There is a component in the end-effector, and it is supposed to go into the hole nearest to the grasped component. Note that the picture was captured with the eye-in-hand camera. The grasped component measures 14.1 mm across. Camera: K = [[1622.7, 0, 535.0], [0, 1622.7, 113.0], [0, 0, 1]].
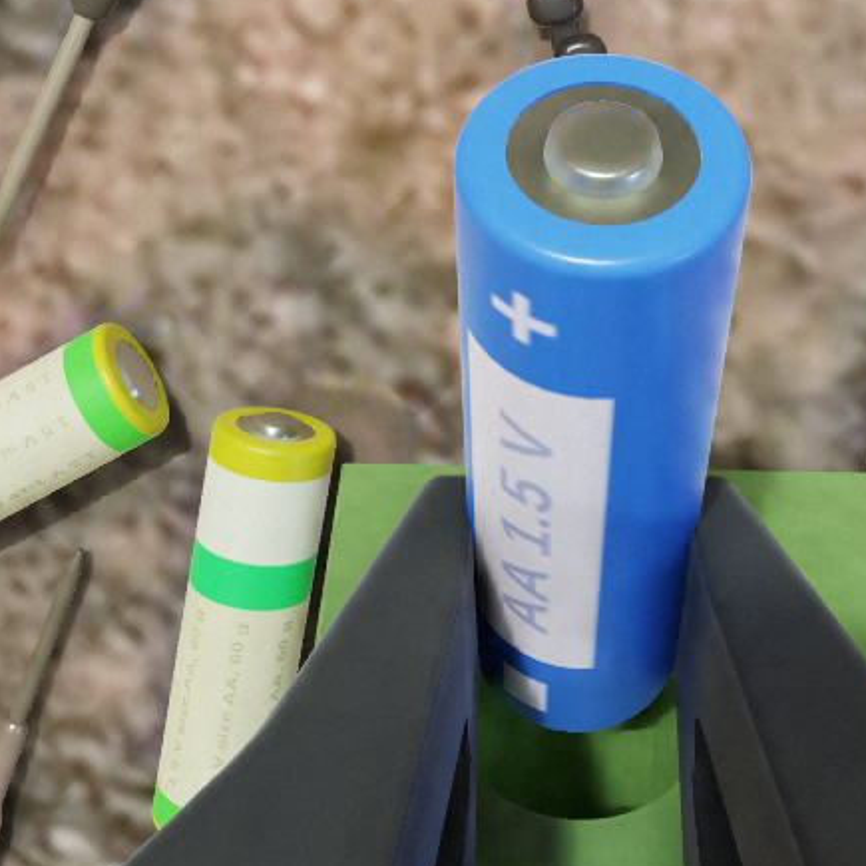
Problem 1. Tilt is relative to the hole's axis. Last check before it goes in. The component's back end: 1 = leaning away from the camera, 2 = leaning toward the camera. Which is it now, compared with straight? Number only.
2
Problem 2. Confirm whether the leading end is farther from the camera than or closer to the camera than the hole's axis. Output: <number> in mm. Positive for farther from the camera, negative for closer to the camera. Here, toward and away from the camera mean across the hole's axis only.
0
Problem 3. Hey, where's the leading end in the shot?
(575, 638)
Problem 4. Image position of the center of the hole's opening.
(576, 722)
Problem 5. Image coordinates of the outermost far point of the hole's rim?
(580, 637)
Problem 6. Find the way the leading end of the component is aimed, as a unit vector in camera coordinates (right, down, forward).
[-0.01, 0.69, 0.72]
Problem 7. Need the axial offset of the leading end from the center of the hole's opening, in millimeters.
8
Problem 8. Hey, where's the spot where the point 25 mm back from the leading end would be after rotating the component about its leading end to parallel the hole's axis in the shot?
(592, 328)
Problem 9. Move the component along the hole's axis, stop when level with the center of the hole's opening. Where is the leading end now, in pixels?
(570, 723)
